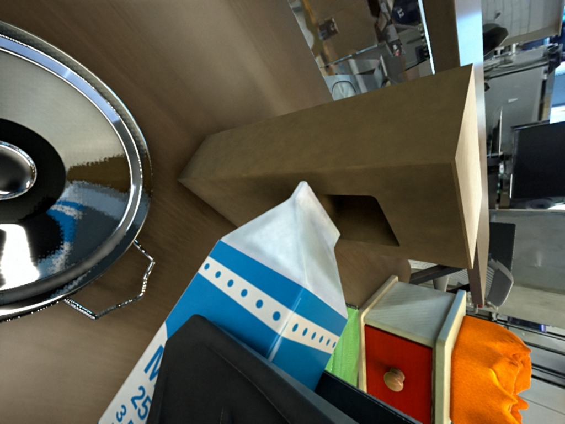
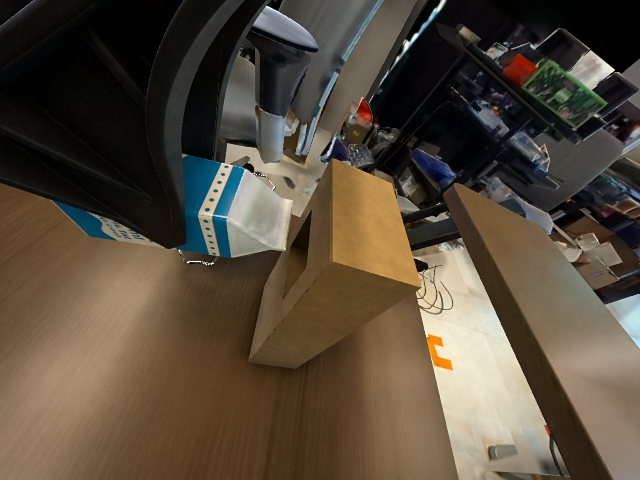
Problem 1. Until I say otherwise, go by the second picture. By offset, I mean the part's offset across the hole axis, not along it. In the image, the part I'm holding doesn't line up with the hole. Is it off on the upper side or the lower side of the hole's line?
upper
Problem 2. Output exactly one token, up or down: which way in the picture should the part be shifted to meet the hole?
down
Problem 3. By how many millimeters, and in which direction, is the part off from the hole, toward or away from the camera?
11.9 mm away from the camera
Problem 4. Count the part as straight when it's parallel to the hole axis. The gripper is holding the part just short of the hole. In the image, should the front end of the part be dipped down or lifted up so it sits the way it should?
down
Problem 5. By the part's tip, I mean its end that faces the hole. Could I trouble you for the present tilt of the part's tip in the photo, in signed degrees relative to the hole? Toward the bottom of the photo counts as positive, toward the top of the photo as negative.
-7.0°
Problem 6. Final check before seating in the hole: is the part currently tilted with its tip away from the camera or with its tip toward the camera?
It is tilted with its tip 6.3° toward the camera.
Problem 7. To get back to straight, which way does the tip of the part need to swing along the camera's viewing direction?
Away from the camera
